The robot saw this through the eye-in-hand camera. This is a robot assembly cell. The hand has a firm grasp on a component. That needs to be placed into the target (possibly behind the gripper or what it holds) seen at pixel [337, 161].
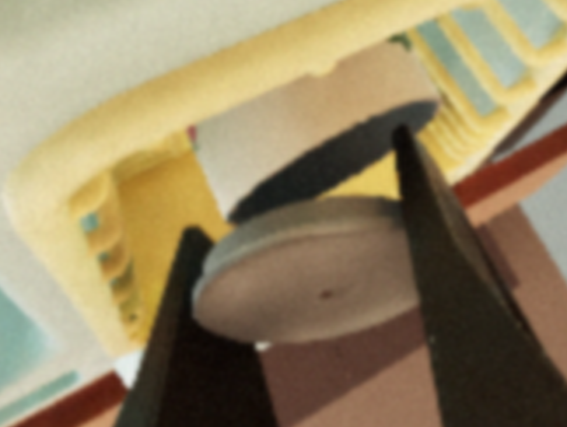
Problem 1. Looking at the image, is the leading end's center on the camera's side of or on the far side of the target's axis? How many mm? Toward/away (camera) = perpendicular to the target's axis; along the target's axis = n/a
Unclear from this view: somewhere between 4 mm to the far side and 18 mm to the far side. I'd look again from closer, or from another side.

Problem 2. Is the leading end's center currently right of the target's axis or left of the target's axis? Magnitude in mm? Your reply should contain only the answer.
10 mm left

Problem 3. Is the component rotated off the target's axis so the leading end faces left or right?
right

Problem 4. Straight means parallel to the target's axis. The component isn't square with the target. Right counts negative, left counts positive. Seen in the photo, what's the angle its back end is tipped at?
15°

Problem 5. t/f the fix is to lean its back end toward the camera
false

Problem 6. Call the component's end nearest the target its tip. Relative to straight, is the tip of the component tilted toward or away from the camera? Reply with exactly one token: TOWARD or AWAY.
AWAY

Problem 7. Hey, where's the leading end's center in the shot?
(318, 250)

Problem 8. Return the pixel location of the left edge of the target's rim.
(232, 220)

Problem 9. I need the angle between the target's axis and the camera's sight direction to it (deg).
79

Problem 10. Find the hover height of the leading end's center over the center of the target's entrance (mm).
11

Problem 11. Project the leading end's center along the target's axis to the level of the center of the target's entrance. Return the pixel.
(292, 196)

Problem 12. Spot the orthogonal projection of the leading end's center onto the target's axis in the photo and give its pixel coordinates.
(365, 216)
